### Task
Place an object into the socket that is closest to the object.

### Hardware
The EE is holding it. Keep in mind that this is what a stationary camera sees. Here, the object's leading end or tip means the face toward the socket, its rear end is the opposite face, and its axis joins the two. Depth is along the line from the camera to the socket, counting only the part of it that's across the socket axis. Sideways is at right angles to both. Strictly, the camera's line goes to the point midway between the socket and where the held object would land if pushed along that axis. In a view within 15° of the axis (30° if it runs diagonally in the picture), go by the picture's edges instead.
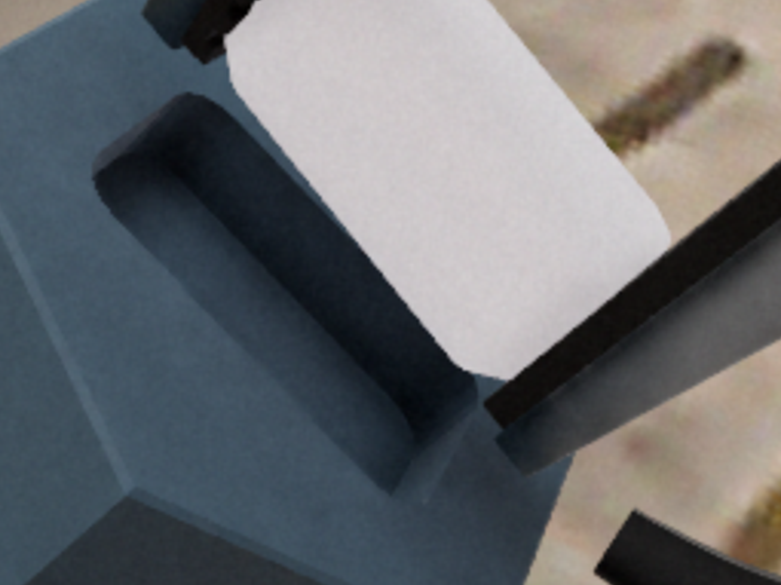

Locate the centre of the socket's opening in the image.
[300, 288]

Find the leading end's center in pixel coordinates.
[391, 204]

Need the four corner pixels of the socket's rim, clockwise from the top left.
[71, 172], [197, 79], [489, 384], [416, 526]

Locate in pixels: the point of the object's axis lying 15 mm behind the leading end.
[504, 98]

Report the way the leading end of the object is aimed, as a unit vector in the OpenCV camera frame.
[-0.65, 0.56, 0.52]

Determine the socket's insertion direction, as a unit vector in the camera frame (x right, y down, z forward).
[-0.66, 0.55, 0.51]

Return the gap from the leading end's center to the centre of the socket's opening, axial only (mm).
11.6 mm

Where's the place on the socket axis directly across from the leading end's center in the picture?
[382, 214]

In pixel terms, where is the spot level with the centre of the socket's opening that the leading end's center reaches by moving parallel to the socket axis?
[310, 277]

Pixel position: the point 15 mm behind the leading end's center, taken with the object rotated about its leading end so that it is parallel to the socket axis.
[506, 100]

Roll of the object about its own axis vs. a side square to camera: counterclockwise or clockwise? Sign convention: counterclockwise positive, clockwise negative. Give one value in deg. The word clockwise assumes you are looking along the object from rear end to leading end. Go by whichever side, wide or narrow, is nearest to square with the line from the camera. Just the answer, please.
-9

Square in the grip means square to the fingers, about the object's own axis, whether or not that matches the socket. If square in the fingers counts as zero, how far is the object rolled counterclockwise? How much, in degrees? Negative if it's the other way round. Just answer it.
-1

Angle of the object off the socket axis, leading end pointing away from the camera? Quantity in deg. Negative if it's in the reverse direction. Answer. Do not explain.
0

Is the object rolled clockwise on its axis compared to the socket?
Yes

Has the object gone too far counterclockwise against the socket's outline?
No

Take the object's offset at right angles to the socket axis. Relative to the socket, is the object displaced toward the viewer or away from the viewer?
Away from the viewer

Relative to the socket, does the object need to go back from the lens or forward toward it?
Forward toward the lens, 2.8 mm.
